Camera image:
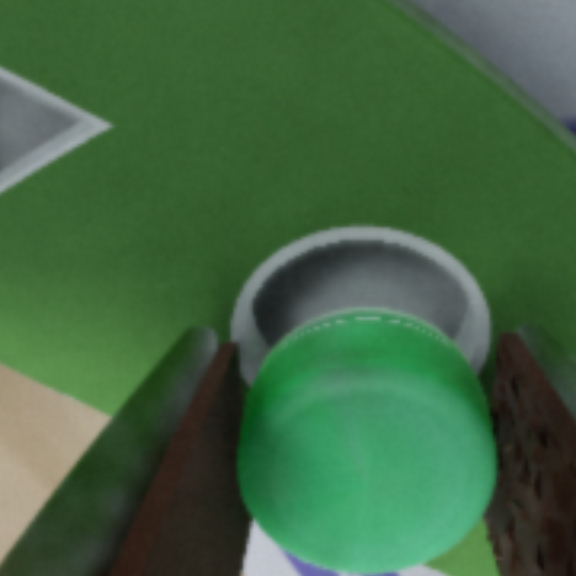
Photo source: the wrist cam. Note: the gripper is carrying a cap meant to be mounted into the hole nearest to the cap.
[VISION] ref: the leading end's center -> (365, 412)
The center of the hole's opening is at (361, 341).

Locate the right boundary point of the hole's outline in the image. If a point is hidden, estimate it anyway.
(476, 339)

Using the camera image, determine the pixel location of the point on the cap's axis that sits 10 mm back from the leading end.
(367, 457)

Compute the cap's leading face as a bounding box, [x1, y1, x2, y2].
[251, 306, 480, 503]

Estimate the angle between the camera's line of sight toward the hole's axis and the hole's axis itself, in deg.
36

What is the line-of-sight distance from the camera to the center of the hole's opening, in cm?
9.9 cm

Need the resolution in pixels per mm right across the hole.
7.5

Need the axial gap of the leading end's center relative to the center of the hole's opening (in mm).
9.8

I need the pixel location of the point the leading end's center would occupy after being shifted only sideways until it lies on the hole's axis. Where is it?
(362, 388)

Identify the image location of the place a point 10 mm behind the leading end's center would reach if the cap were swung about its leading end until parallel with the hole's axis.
(367, 469)

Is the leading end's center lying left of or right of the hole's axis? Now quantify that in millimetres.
0.3 mm right

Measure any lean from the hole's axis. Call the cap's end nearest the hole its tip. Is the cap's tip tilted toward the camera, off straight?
No.

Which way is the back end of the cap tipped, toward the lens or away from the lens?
Toward the lens

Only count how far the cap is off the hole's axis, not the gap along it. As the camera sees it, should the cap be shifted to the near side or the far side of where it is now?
the near side

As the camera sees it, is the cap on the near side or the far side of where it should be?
the far side

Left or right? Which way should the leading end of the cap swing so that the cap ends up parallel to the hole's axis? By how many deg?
0°
